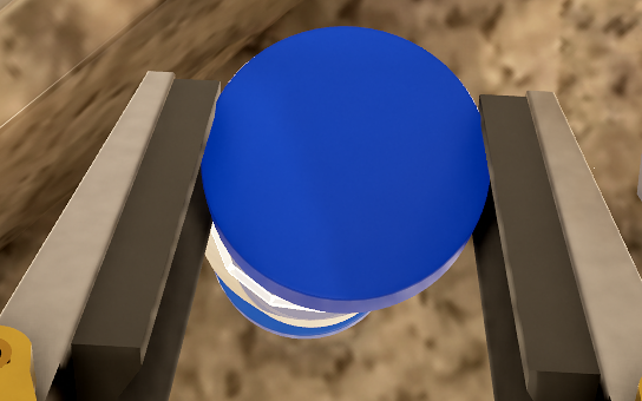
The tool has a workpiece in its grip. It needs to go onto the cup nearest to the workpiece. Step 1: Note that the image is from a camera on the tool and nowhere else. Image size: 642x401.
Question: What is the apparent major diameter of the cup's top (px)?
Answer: 208 px

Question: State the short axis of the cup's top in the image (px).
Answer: 202 px

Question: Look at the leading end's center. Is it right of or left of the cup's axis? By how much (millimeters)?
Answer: Right, 5.4 mm

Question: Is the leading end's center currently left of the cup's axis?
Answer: No

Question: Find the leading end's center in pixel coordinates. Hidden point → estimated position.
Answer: (344, 176)

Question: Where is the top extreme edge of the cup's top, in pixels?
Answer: (311, 103)

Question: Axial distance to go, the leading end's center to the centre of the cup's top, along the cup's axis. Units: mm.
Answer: Can't tell exactly from nearly end-on: roughly 14 to 36 mm. A look from the side would settle it.

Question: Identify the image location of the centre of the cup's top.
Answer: (311, 204)

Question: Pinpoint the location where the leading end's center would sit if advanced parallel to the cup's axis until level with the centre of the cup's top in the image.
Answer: (340, 204)

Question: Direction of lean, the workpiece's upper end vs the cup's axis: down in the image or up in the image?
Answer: Up

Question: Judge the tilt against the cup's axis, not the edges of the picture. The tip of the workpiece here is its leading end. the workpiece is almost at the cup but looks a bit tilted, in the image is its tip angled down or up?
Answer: its tip is angled down.

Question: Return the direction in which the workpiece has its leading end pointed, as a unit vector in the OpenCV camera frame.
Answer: [-0.01, 0.32, 0.95]

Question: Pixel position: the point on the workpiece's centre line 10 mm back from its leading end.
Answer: (346, 156)
